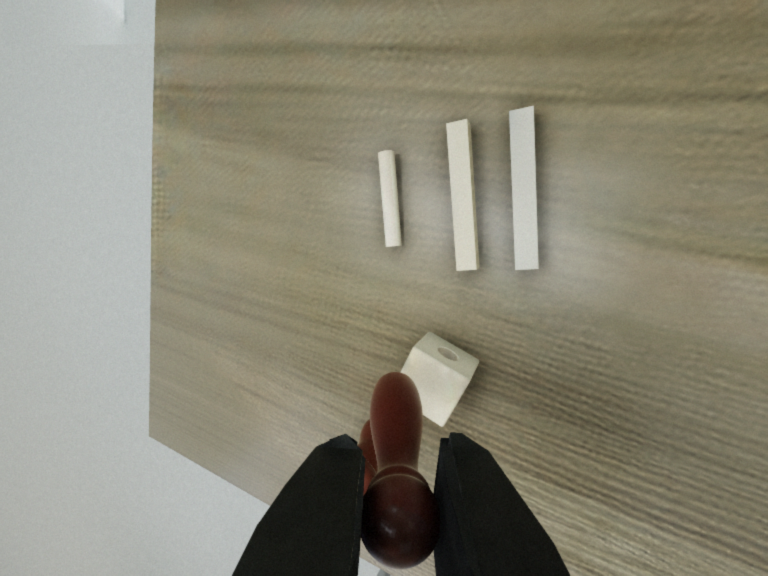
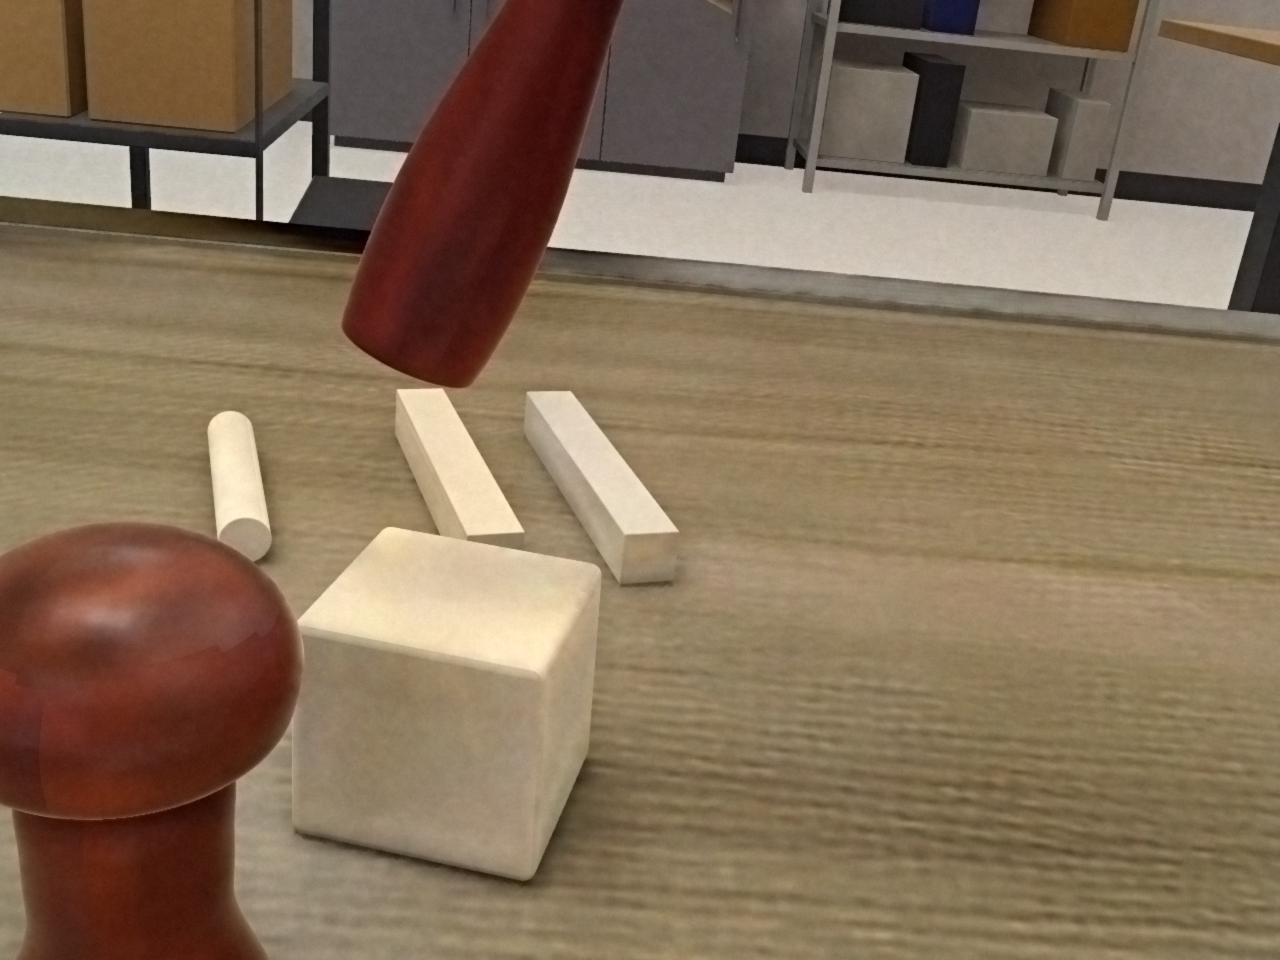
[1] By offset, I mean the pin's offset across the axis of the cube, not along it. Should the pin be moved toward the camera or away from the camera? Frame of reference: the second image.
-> toward the camera

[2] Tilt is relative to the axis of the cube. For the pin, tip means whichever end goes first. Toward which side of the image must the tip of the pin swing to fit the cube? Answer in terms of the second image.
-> Right

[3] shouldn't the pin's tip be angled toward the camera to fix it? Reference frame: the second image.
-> no

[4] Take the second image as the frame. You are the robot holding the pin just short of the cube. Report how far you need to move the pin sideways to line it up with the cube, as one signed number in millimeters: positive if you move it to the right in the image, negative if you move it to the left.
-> +7.2 mm
